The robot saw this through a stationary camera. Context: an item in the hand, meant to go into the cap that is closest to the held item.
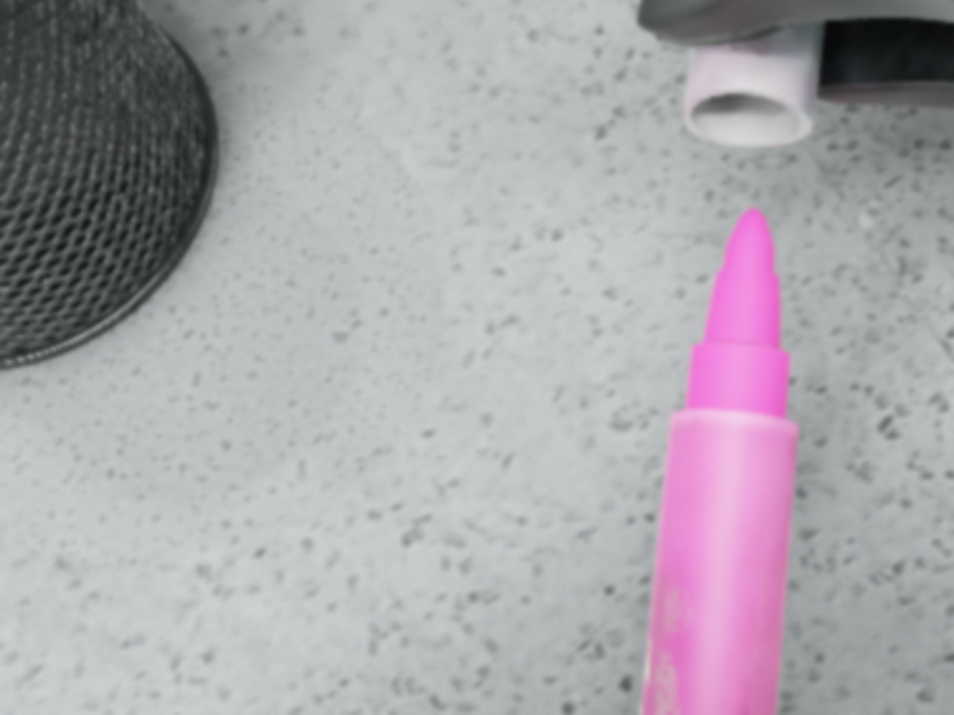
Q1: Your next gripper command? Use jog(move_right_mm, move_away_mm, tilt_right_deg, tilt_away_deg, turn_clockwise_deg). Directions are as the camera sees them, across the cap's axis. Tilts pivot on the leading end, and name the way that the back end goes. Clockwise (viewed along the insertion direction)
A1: jog(-2.2, -8.0, -1, -8, 0)
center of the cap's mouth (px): [745, 120]
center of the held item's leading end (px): [753, 209]
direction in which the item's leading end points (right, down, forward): [0.11, -0.98, 0.15]
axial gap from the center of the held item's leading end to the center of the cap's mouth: 7 mm
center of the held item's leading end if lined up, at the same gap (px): [737, 179]
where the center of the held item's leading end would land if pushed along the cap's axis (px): [760, 152]
